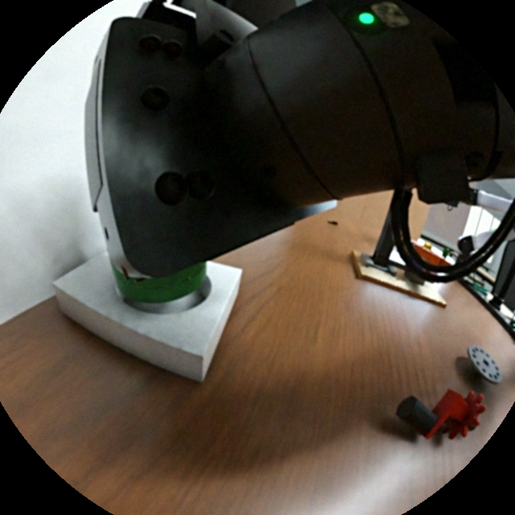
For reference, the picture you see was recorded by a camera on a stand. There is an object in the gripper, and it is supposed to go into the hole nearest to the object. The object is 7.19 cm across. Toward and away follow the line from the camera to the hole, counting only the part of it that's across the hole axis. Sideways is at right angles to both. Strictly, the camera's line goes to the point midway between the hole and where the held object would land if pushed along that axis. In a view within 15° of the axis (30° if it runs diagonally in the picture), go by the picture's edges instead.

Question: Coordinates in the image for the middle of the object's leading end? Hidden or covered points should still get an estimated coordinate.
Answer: (160, 270)
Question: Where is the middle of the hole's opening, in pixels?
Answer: (163, 281)
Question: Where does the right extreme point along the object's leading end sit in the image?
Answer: (206, 266)
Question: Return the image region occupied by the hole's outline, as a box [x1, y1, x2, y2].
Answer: [116, 259, 211, 314]
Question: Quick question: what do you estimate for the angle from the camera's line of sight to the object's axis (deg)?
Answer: 56°
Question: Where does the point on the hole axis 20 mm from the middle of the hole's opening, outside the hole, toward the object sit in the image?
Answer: (163, 257)
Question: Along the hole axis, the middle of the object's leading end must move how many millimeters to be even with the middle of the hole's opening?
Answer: 8.2 mm
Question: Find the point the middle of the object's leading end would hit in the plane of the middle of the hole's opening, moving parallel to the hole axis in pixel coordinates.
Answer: (160, 279)
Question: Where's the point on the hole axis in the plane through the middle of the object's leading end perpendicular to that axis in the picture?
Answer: (163, 272)
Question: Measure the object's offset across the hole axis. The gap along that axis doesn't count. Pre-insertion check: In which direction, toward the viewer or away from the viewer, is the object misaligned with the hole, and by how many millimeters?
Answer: Away from the viewer, 3.1 mm
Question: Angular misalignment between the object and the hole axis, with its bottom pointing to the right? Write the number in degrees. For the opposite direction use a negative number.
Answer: 5
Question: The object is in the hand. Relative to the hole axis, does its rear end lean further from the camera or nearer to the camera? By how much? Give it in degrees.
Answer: Nearer, 5°
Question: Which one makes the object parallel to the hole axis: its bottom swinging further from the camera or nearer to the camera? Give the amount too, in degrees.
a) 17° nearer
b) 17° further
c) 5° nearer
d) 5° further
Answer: c
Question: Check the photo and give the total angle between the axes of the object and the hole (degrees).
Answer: 8°
